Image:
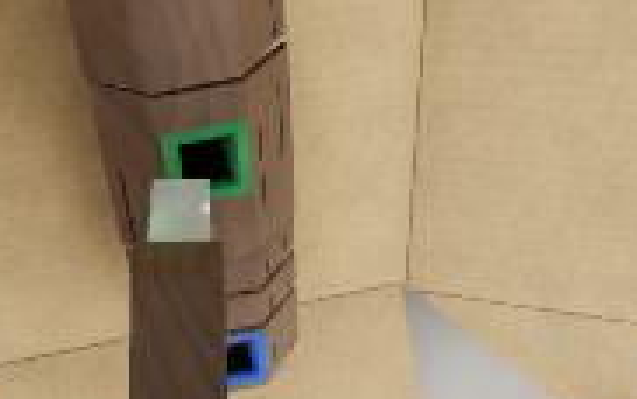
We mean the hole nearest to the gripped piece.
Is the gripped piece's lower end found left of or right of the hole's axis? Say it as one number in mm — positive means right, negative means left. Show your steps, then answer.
Leading end at [181, 195], hole at [208, 164]
Gap along the axis ≈ 15.7 mm
Pushed straight in, it lands at [170, 159]
Its miss has a component of 34.2 px left
Scale that way ≈ 4.14 px/mm
Offset = 34.2 / 4.14 = 8.3 mm
So: -8.3
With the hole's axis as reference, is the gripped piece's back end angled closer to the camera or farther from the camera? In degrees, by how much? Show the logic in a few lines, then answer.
Leading end at [181, 195]
50 mm back along its center line: [178, 334]
If it were straight, that would be at [228, 355]
The difference has a component of 30.5 px closer to the camera
At about 4.13 px/mm, that's 30.5 / 4.13 = 7.4 mm
Its back end leans asin(7.4 / 50) = 9° that way, so its leading end points farther from the camera
So: closer, 9 degrees
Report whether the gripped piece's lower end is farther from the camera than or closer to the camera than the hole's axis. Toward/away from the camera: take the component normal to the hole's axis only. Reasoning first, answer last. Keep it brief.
Leading end at [181, 195], hole at [208, 164]
Gap along the axis ≈ 15.7 mm
Pushed straight in, it lands at [170, 159]
Its miss has a component of 16.7 px closer to the camera
Scale that way ≈ 3.48 px/mm
Offset = 16.7 / 3.48 = 4.8 mm
So: closer
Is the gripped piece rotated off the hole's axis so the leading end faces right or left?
right
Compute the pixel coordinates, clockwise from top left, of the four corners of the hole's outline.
[176, 145], [234, 134], [238, 183], [183, 194]
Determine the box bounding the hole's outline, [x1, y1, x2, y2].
[176, 134, 238, 194]
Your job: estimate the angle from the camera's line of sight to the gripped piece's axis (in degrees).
28 degrees
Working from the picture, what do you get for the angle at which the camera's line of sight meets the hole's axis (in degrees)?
34 degrees
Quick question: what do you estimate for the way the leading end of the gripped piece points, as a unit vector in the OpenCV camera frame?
[0.01, -0.49, 0.87]
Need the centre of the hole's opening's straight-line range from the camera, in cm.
19.3 cm
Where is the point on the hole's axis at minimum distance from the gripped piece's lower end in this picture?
[221, 200]
